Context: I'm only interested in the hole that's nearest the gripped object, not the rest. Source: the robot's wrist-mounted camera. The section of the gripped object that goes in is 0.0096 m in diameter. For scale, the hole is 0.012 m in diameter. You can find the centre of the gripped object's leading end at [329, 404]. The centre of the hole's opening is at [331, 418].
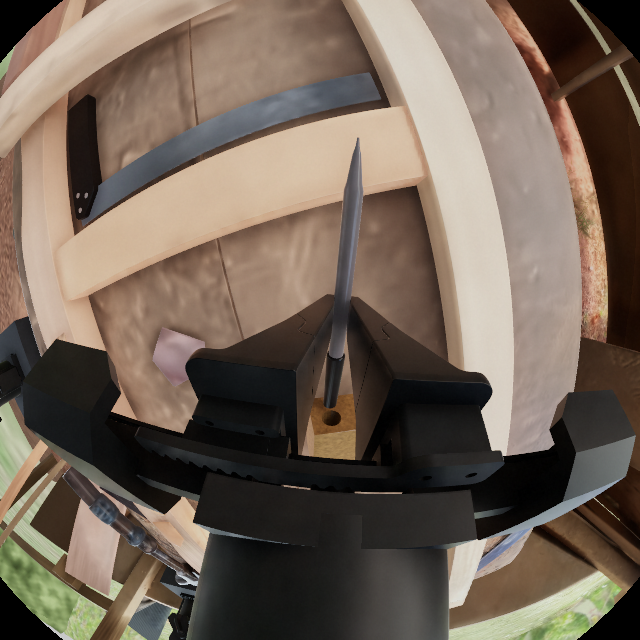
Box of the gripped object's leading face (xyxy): [322, 399, 336, 410]
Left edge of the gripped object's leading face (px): [322, 403]
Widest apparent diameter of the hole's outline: 20 px
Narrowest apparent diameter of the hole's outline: 16 px
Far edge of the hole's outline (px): [332, 410]
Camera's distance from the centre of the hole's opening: 17.7 cm
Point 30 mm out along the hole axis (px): [335, 385]
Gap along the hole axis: 4.4 mm
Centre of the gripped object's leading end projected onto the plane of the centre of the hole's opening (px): [329, 408]
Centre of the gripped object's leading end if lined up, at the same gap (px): [331, 413]
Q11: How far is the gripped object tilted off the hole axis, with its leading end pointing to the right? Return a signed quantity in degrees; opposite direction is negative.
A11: -1
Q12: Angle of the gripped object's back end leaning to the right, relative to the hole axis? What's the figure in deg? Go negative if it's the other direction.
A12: +1
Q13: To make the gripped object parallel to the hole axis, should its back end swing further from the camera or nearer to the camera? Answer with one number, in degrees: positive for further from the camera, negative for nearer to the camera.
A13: +2
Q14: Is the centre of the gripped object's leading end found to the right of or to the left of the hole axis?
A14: Left
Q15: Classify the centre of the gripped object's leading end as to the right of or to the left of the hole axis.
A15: Left
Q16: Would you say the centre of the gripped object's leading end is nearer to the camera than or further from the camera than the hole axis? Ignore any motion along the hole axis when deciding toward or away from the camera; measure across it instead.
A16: Further
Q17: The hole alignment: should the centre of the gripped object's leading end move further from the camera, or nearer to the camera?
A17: Nearer
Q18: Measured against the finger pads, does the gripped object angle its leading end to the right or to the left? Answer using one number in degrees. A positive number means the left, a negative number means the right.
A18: 0
